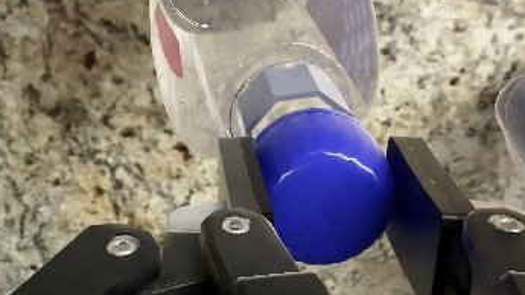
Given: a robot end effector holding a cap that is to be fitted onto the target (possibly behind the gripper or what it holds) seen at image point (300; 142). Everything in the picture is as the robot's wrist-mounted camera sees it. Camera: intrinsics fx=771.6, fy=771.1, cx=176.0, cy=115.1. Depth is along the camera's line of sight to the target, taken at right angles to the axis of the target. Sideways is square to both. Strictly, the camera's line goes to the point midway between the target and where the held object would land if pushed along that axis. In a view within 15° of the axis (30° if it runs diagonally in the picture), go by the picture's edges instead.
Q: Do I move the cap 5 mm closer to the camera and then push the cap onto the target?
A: Not yet. Tilt the cap's back end 2 degrees farther from the camera, pivoting on its leading end. Then make that move, and slide it straight on.
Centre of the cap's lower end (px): (309, 167)
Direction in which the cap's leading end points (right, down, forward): [-0.02, -0.40, 0.92]
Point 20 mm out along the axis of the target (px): (317, 186)
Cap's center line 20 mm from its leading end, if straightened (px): (327, 215)
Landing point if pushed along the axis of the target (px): (306, 160)
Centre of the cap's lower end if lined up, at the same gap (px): (302, 148)
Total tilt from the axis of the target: 2 degrees
